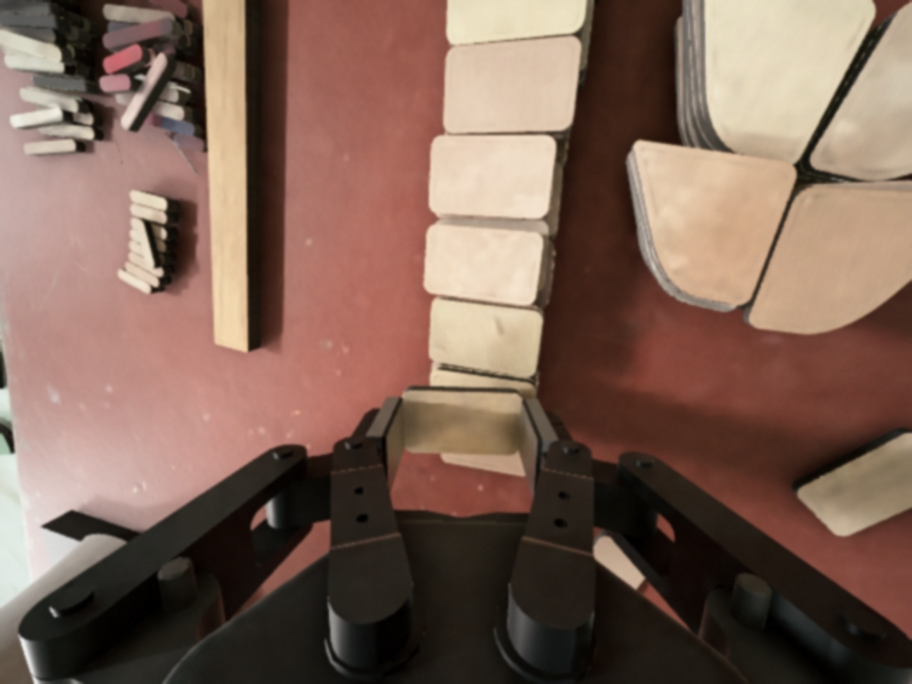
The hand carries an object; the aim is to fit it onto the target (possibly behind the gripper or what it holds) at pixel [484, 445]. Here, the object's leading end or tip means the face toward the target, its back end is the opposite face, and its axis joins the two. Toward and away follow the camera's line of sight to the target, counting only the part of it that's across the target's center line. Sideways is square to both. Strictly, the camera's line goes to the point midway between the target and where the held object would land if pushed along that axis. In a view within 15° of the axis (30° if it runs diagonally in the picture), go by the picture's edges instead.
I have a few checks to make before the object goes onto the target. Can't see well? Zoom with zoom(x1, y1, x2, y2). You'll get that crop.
zoom(330, 190, 620, 480)
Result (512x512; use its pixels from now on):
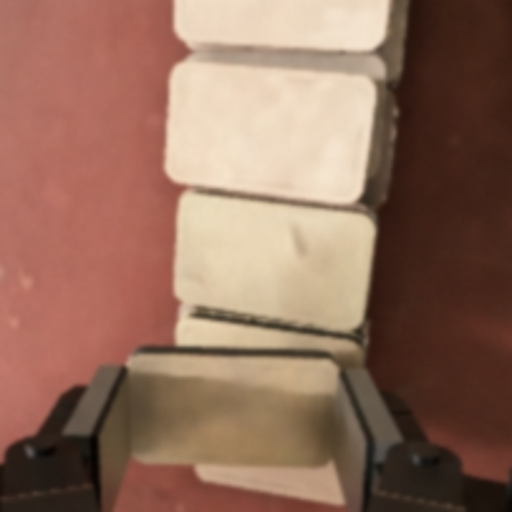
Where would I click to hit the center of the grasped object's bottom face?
[232, 402]
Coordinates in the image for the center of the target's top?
[272, 450]
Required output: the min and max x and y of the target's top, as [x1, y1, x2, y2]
[194, 393, 359, 508]
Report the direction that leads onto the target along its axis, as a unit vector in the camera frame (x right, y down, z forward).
[0.28, -0.24, 0.93]
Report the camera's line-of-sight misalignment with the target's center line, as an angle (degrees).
32 deg
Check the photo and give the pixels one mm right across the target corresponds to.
3.5
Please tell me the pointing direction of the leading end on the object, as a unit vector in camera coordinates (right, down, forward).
[0.02, -0.33, 0.95]
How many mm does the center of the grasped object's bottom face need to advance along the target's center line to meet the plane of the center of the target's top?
34 mm
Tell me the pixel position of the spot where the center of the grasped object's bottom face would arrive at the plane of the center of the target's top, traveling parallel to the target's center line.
[264, 350]
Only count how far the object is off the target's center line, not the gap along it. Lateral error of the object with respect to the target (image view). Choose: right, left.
Left
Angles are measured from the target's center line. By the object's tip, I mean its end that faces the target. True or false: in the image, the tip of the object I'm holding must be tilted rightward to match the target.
True
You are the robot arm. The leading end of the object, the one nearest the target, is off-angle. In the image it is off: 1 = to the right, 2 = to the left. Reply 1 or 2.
2
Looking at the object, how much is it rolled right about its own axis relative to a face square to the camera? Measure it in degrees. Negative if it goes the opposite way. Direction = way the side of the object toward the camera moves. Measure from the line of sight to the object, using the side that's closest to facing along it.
1
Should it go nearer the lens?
No
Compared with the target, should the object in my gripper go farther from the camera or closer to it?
It should go farther from the camera.
